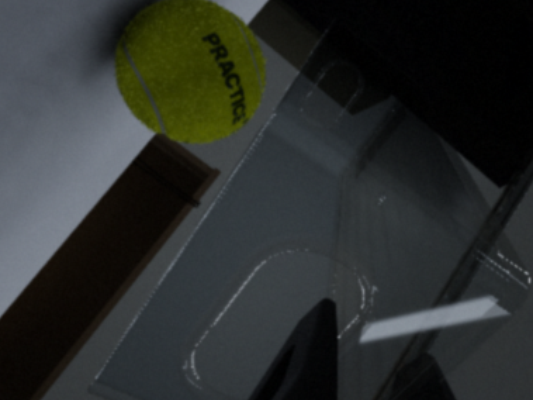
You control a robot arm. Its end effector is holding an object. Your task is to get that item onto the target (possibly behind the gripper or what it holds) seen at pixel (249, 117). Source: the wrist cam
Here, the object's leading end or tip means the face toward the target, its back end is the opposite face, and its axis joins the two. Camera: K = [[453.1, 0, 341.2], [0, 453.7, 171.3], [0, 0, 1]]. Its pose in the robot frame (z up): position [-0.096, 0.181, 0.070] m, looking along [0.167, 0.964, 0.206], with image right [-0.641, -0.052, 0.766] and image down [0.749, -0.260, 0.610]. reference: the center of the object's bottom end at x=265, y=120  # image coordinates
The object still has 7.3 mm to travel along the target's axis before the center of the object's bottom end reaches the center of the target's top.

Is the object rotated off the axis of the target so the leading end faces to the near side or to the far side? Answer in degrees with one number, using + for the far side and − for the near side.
0
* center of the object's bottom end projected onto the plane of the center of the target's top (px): x=253, y=111
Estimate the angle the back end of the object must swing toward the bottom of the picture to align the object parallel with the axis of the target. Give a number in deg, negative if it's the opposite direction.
+4
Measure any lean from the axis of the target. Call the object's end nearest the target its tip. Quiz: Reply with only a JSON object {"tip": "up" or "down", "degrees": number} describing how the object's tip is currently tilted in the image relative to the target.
{"tip": "down", "degrees": 4}
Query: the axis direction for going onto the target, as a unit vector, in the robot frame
[0.00, 0.00, -1.00]
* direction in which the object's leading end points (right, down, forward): [-0.81, -0.55, -0.20]
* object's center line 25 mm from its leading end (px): x=308, y=149
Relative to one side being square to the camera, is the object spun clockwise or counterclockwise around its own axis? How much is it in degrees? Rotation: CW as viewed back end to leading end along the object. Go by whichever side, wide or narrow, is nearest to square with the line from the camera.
20° counterclockwise
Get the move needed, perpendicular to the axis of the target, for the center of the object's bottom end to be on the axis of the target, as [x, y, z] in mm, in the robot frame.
[4.0, 1.4, 0.0]
